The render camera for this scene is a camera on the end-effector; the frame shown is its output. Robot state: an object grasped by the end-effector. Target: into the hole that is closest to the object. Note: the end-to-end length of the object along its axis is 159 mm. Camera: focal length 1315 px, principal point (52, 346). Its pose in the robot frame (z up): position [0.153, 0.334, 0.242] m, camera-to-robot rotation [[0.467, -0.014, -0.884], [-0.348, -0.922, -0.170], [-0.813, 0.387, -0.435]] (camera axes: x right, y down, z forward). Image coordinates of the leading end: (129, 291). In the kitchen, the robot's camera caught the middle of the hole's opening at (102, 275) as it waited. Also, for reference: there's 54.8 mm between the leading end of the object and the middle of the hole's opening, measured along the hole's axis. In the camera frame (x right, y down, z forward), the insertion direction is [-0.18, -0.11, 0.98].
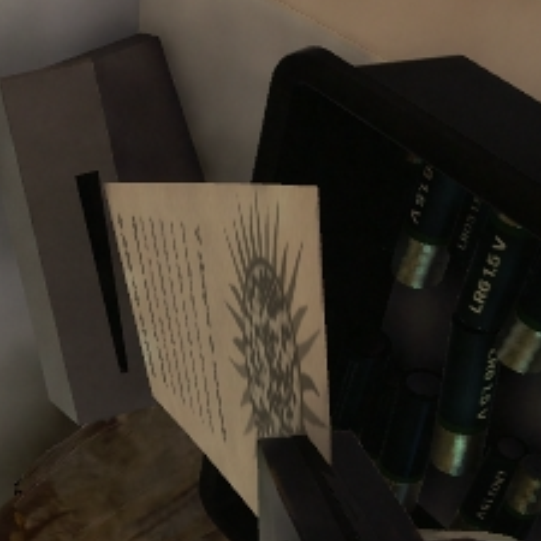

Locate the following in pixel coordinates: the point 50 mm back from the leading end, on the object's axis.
(166, 312)
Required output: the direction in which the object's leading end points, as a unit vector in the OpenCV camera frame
[-0.09, -0.13, 0.99]
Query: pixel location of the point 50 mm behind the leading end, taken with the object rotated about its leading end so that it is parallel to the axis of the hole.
(187, 309)
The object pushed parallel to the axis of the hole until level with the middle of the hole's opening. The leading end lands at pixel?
(83, 276)
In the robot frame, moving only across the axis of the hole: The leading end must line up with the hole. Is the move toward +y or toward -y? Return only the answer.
-y
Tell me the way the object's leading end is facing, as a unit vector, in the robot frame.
[-0.91, -0.02, -0.41]
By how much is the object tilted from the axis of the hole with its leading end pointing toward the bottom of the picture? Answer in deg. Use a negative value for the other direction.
-1
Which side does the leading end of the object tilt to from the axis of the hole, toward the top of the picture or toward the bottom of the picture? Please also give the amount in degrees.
up, 1 deg
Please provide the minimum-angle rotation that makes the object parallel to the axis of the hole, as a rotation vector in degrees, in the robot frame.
[0, 5, -1]
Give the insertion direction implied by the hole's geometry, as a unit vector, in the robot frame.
[-0.95, 0.00, -0.33]
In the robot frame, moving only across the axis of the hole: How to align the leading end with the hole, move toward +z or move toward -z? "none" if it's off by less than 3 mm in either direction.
-z
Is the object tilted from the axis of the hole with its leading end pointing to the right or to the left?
right
